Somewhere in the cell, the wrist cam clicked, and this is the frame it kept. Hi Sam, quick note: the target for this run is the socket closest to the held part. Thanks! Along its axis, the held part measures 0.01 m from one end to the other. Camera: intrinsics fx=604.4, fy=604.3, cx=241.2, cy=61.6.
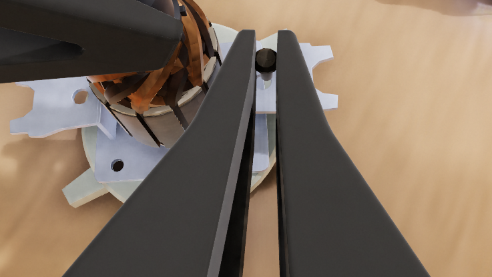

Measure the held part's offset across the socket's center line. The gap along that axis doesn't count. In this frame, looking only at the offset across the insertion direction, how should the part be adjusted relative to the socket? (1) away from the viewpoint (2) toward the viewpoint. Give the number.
1
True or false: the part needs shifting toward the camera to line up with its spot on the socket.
False
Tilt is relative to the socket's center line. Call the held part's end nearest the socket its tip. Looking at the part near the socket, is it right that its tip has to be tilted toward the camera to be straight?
Yes
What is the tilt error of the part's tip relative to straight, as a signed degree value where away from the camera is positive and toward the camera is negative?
+3.9°
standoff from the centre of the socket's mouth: 13 mm
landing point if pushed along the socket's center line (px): x=270, y=97
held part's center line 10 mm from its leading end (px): x=265, y=58
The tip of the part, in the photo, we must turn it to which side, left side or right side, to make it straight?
right
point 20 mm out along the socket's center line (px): x=254, y=43
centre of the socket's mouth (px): x=262, y=81
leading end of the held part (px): x=266, y=75
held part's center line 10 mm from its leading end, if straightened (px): x=263, y=55
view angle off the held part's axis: 21.1 deg
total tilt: 4.8 deg
